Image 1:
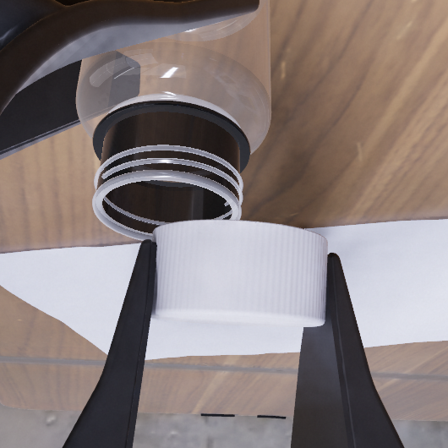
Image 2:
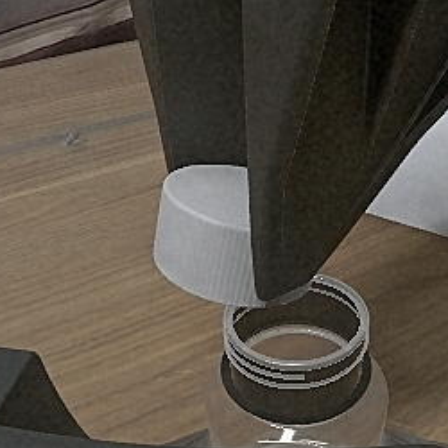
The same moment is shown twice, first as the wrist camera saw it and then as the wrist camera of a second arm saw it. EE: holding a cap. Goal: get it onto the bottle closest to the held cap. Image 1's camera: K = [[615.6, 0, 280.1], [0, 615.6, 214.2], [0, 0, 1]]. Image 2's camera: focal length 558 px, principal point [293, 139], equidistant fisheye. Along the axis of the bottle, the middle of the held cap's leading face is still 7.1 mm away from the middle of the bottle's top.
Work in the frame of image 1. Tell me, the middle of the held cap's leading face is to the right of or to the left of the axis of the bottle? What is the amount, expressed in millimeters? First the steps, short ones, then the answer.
Leading end at [238, 234], bottle at [167, 215]
Gap along the axis ≈ 7.1 mm
Pushed straight on, it lands at [238, 205]
Its miss has a component of 70.3 px right
Scale that way ≈ 4.57 px/mm
Offset = 70.3 / 4.57 = 15.4 mm
Final answer: Right, 15.4 mm
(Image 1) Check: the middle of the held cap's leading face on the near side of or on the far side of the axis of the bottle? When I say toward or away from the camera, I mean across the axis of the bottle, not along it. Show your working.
Image 1: leading end at [238, 234], bottle at [167, 215]
Image 2: leading end at [232, 267], bottle at [296, 313]
Let g be the gap along the axis, d the offset away from image 1's camera, and s the offset to the right in image 1
s ≈ 15.4 mm
In image 1 it looks 3.0 mm out along the axis: 0.88 g + 0.47 d - 0.03 s = 3.0
In image 2 it looks -14.5 mm across the axis (right is positive): 0.76 d - 0.64 s = -14.5
Solving: g = 7.2 mm, d = -6.1 mm
Final answer: Near side
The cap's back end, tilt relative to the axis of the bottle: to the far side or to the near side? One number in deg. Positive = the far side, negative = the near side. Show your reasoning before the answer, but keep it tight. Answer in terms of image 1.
If it were straight, the cap would be seen about 64° from end-on
It's seen about 79° from end-on
Its back end leans 79 - 64 = 15° to the far side, so its leading end points to the near side
Final answer: 15
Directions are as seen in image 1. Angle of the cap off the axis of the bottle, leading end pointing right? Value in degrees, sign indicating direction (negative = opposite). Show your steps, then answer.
Leading end at [238, 234]
10 mm back along its center line: [235, 281]
If it were straight, that would be at [237, 278]
The difference has a component of 1.3 px left
At about 4.84 px/mm, that's 1.3 / 4.84 = 0.3 mm
Its back end leans asin(0.3 / 10) = 2° that way, so its leading end points right
Final answer: 2
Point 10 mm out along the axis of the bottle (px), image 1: [164, 255]
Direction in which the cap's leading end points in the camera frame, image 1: [0.05, -0.97, 0.23]
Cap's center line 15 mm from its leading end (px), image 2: [244, 208]
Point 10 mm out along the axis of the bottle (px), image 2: [295, 278]
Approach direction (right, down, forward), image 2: [0.01, 0.91, 0.40]
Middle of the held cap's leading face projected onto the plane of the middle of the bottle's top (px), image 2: [234, 291]
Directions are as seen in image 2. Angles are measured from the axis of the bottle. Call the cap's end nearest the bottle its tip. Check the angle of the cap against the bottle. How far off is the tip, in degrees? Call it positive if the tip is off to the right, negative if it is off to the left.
-13°
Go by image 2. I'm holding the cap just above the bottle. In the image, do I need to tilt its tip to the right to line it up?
Yes
